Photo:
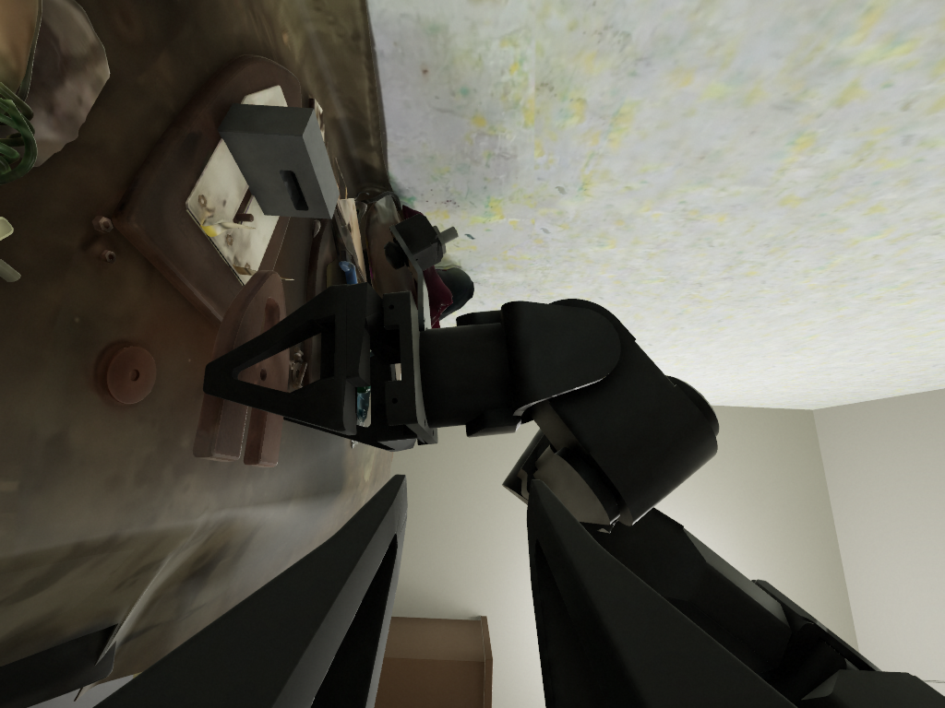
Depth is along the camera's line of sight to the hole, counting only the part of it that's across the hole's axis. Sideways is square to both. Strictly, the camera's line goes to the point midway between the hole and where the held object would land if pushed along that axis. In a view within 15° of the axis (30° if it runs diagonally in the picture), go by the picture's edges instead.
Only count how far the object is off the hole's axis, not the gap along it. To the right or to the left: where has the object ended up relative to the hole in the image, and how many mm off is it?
To the right, 4.4 mm

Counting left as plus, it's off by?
-4.4 mm

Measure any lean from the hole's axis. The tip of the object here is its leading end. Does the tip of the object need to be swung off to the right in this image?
Yes.

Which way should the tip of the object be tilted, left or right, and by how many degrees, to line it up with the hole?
Right, 9 degrees

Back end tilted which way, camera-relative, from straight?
Away from the camera.
